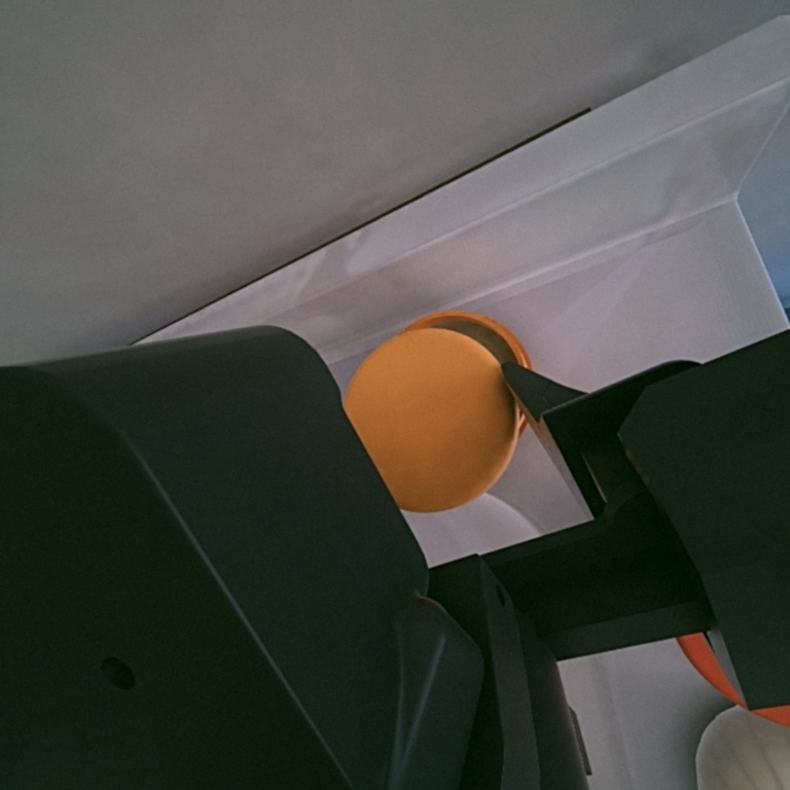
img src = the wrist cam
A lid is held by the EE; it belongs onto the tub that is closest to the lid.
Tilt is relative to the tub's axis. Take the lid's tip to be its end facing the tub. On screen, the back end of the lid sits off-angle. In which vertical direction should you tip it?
Down

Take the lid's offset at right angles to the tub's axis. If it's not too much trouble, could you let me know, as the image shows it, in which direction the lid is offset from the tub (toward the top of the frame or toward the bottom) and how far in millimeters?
Toward the bottom of the frame, 14.7 mm

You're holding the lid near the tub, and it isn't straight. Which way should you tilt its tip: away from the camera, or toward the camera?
away

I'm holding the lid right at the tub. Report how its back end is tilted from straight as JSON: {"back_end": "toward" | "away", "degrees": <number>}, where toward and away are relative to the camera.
{"back_end": "away", "degrees": 3}

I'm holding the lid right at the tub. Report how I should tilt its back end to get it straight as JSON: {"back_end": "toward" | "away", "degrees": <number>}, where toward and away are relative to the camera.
{"back_end": "toward", "degrees": 3}

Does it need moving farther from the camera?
No.

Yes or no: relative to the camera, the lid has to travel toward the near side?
Yes
